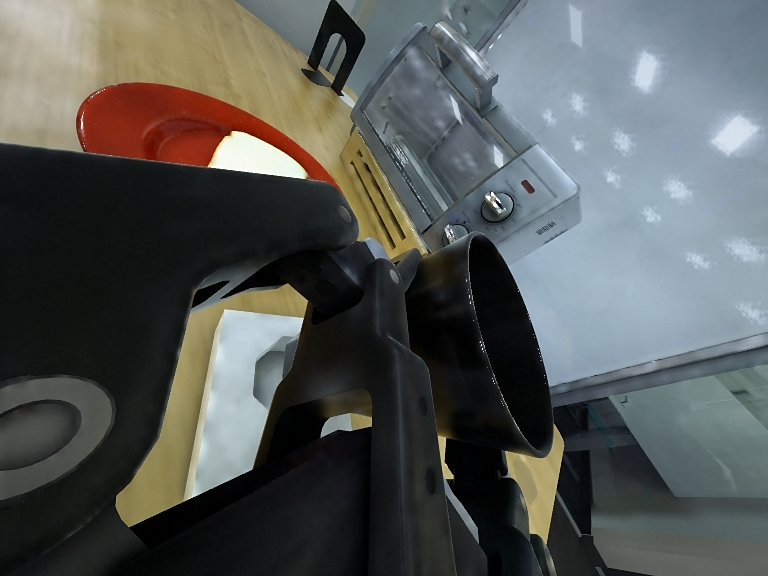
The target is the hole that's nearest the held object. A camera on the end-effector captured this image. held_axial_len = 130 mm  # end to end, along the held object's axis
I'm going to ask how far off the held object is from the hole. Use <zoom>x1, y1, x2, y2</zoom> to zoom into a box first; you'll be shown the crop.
<zoom>160, 80, 600, 520</zoom>
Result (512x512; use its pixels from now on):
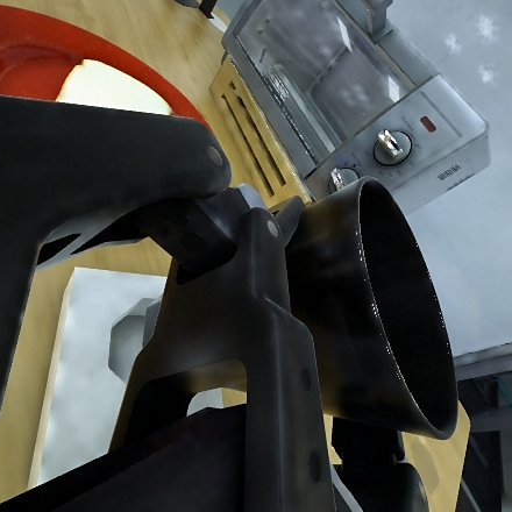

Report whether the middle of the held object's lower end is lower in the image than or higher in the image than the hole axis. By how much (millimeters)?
higher, 6.2 mm

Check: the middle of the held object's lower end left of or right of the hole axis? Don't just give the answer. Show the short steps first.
Leading end at (183, 328), hole at (160, 342)
Gap along the axis ≈ 13.8 mm
Pushed straight in, it lands at (173, 334)
Its miss has a component of 11.2 px right
Scale that way ≈ 1.55 px/mm
Offset = 11.2 / 1.55 = 7.2 mm
Final answer: right

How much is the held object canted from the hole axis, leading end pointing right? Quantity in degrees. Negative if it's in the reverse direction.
-10

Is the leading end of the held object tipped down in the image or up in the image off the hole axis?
up

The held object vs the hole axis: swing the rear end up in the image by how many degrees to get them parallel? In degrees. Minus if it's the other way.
10
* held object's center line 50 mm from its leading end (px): (238, 318)
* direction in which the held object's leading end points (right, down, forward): [-0.74, 0.29, 0.61]
